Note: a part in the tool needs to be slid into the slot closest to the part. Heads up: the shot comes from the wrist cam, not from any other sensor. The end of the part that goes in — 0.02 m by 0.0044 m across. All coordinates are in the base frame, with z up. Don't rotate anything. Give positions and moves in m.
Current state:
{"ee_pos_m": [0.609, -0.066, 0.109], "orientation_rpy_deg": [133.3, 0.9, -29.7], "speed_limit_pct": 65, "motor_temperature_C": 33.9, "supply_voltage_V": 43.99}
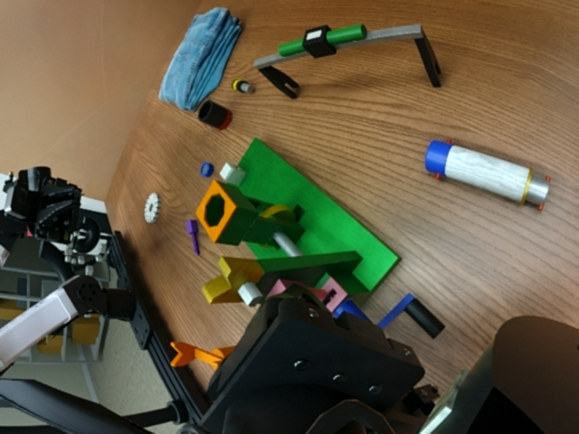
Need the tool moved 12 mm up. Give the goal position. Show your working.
Now at [0.609, -0.066, 0.109]
Move by [0.000, 0.000, 0.012]
x: 0.609 + 0.000 = 0.609
y: -0.066 + 0.000 = -0.066
z: 0.109 + 0.012 = 0.121
=> [0.609, -0.066, 0.121]
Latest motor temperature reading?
33.9 C
